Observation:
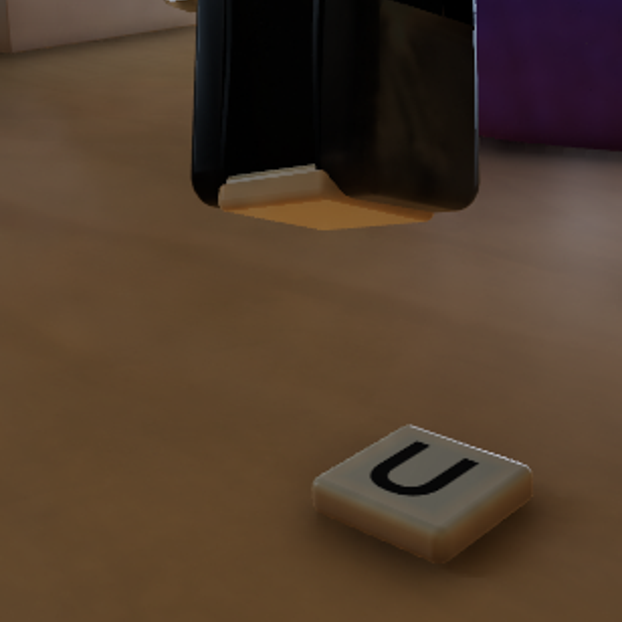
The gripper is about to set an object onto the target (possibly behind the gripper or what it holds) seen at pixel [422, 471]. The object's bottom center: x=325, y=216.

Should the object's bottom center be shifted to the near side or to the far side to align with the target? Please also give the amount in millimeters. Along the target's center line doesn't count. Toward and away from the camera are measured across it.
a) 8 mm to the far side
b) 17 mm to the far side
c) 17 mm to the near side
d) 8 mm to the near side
d
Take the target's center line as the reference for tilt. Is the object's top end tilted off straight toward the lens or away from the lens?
Away from the lens, 25 degrees.
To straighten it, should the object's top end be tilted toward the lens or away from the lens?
Toward the lens, 25 degrees.
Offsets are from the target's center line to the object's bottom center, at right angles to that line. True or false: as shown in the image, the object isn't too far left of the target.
False
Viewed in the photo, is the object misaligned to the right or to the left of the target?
Left
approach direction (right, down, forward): [0.06, 0.98, 0.18]
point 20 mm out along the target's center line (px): x=416, y=305
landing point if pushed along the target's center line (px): x=336, y=441
